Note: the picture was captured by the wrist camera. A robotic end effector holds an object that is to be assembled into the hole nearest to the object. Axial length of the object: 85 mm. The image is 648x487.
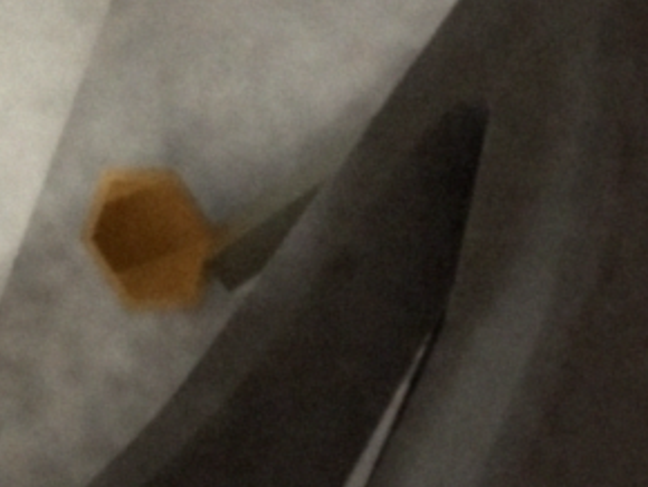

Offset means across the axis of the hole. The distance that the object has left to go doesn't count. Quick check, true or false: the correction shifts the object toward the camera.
True
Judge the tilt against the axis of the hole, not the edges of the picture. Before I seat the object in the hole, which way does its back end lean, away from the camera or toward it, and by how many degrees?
Away from the camera, by 6 degrees.
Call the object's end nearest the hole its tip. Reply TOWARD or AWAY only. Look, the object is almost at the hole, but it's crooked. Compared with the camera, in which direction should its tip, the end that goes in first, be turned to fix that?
AWAY
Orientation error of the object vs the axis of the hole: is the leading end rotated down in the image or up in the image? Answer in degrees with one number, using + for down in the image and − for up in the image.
9
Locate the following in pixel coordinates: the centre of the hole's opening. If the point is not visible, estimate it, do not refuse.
[151, 238]
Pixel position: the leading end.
[236, 260]
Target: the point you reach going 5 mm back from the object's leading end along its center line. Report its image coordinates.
[280, 231]
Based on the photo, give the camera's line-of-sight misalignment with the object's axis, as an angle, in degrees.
44
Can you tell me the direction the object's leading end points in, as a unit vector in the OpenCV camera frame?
[-0.64, 0.50, 0.58]
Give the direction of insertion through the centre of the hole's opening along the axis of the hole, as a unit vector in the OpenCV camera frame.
[-0.64, 0.34, 0.69]
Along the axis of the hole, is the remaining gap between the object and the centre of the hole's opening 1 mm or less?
Yes
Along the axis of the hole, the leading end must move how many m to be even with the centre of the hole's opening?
0.0006 m
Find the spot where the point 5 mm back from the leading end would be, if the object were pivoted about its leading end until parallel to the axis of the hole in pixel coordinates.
[280, 244]
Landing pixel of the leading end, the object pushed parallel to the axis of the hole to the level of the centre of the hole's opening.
[230, 262]
